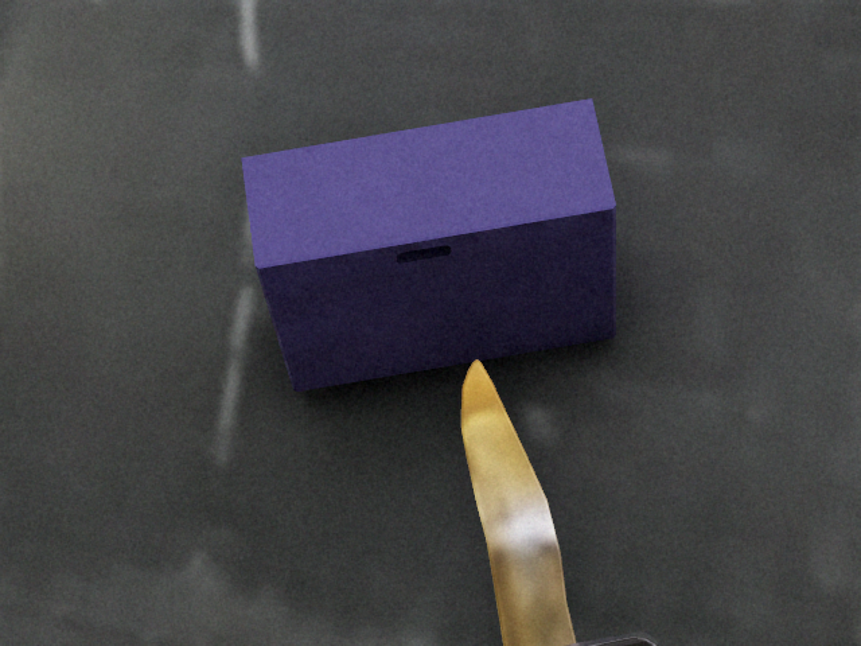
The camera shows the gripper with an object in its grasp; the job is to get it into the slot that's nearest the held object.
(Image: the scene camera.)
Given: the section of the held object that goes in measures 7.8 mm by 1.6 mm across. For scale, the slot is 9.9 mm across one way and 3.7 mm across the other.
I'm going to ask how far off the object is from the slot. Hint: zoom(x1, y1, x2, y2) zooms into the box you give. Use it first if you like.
zoom(280, 180, 630, 530)
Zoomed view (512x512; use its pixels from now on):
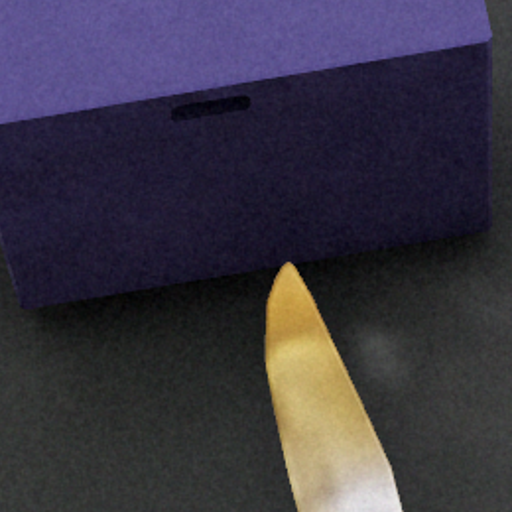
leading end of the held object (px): (285, 261)
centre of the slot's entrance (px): (210, 107)
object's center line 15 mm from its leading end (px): (307, 375)
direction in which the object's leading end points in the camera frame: [-0.17, -0.87, 0.46]
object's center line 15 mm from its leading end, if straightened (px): (305, 375)
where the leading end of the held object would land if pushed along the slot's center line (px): (259, 116)
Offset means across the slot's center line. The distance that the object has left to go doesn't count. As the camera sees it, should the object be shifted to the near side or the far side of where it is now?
the near side
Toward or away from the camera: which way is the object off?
Away from the camera
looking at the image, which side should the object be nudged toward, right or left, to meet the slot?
left
